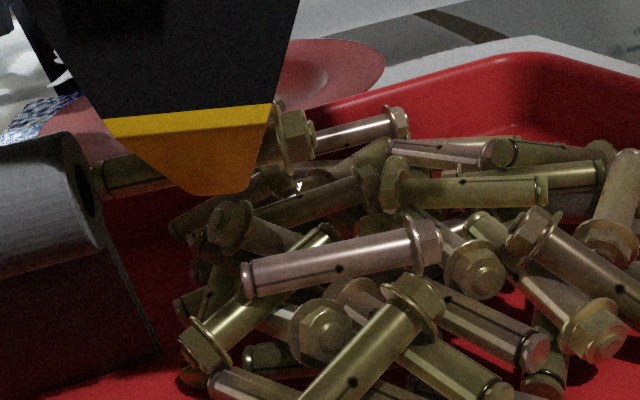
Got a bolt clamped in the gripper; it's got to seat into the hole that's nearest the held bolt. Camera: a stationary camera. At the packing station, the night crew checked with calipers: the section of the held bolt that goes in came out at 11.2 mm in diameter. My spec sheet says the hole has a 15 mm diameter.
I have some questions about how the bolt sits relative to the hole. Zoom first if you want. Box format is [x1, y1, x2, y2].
[50, 140, 190, 280]
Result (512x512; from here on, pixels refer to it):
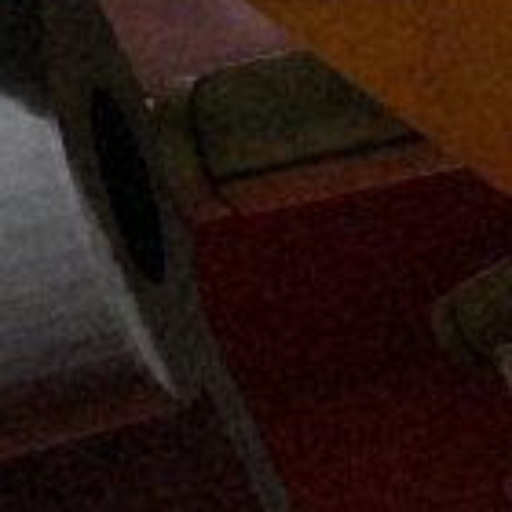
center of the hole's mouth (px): [128, 186]
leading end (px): [180, 152]
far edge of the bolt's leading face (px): [207, 145]
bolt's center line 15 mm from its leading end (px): [374, 108]
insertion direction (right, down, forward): [-0.95, 0.27, -0.13]
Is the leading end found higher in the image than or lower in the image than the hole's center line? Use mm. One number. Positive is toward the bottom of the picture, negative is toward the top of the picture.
-1.4
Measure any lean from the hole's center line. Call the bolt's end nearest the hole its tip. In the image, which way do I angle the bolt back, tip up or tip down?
Tip down
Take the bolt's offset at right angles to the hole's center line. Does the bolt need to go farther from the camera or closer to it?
Closer to the camera, by 4.1 mm.
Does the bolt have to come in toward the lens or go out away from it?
in
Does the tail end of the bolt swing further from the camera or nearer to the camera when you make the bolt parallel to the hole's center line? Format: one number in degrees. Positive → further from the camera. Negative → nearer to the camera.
+11.3
